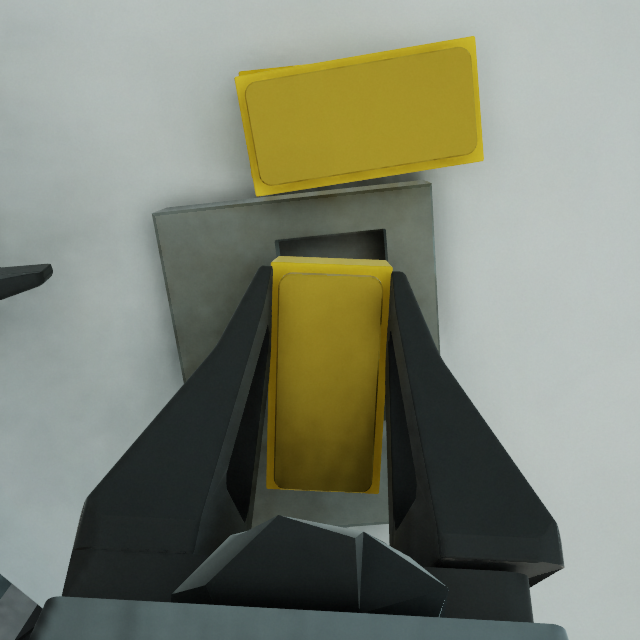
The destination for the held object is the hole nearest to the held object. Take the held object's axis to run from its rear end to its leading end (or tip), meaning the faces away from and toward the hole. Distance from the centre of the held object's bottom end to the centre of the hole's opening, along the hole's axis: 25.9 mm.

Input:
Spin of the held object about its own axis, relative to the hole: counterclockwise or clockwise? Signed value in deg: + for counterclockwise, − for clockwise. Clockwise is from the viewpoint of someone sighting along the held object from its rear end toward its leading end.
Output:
-8
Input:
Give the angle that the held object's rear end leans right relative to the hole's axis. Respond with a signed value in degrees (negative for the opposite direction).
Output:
0
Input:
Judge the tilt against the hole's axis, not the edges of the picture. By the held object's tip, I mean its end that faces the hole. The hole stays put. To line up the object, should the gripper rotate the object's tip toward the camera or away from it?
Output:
Rotate the tip 6° toward the camera.
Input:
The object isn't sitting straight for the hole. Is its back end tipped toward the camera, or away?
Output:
Toward
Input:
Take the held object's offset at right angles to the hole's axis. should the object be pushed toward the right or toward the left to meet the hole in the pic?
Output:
toward the right
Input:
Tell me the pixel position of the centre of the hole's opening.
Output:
[339, 333]
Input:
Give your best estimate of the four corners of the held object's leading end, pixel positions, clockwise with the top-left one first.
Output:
[277, 255], [386, 260], [374, 464], [273, 460]
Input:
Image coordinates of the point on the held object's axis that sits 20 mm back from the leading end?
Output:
[326, 383]
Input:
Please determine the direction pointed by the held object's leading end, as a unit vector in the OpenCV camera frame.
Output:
[0.03, -0.19, 0.98]
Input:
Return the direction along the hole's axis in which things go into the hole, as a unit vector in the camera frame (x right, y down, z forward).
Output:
[0.02, -0.29, 0.96]
